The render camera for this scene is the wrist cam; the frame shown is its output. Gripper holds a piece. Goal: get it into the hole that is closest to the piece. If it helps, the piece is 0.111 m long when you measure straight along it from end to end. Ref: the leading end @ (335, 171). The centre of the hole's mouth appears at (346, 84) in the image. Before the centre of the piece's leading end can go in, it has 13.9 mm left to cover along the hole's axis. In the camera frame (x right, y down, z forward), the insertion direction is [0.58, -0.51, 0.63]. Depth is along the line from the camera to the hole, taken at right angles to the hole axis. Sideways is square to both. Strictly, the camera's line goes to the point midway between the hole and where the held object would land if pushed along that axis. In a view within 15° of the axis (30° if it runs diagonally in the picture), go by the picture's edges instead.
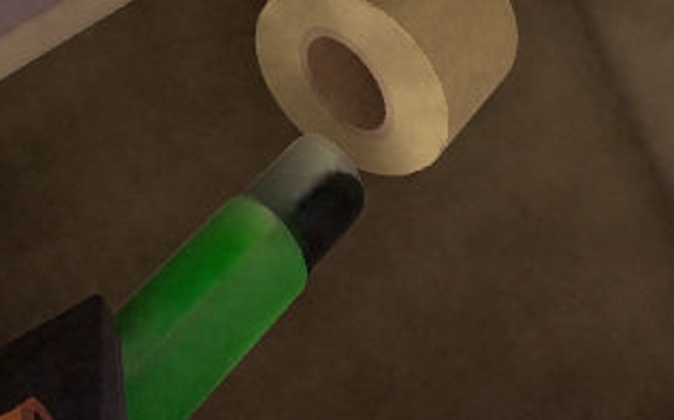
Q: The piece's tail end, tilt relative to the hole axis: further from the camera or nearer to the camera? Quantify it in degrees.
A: 1° further

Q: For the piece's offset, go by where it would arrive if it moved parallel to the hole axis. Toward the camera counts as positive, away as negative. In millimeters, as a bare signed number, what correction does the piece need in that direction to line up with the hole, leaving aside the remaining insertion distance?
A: 3.1

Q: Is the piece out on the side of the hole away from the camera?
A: Yes

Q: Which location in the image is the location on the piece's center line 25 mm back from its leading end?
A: (251, 260)

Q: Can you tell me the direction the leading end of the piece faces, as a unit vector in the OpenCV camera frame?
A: [0.60, -0.50, 0.62]

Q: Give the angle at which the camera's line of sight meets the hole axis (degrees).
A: 52

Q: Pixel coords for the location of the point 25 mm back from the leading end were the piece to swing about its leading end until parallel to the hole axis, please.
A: (253, 261)
